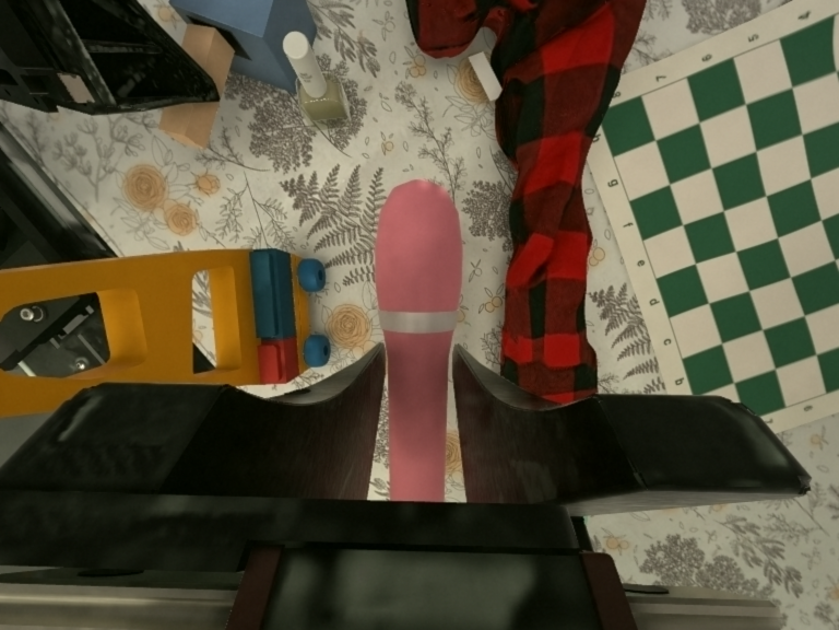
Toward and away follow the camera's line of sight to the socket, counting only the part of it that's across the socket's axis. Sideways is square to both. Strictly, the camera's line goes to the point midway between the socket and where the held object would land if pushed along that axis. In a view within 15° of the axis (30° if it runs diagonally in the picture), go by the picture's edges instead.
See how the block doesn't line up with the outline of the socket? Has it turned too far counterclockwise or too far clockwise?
counterclockwise
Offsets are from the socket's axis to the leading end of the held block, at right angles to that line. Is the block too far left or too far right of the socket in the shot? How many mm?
Left, 4.5 mm
